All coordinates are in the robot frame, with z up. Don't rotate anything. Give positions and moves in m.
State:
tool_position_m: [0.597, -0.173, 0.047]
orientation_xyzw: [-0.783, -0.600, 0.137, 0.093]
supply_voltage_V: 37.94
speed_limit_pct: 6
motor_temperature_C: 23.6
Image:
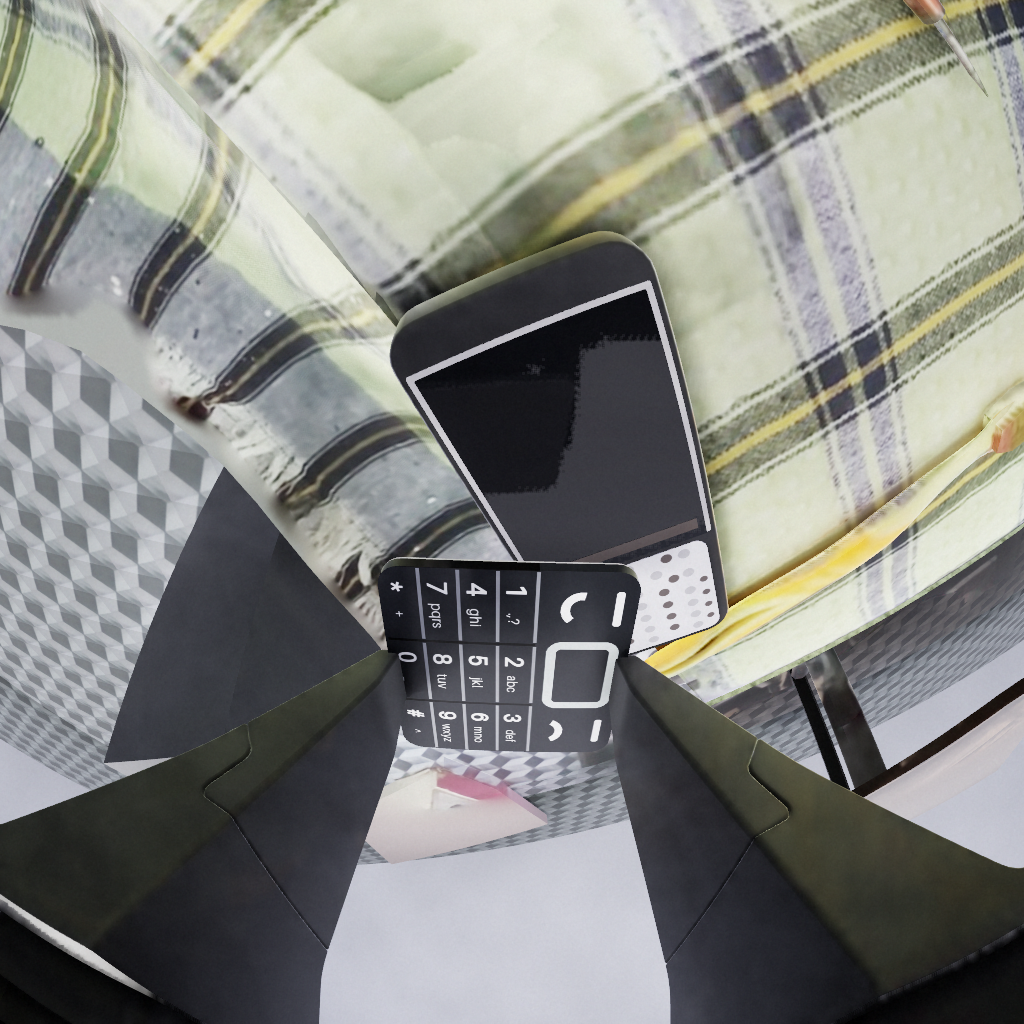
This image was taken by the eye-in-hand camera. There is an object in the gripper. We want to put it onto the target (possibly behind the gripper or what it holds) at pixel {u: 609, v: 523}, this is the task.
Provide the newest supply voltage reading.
37.94 V
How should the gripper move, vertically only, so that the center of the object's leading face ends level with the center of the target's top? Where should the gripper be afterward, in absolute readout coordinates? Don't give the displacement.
[0.597, -0.173, 0.013]
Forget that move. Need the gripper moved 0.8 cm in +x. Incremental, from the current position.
[0.008, 0.000, 0.000]
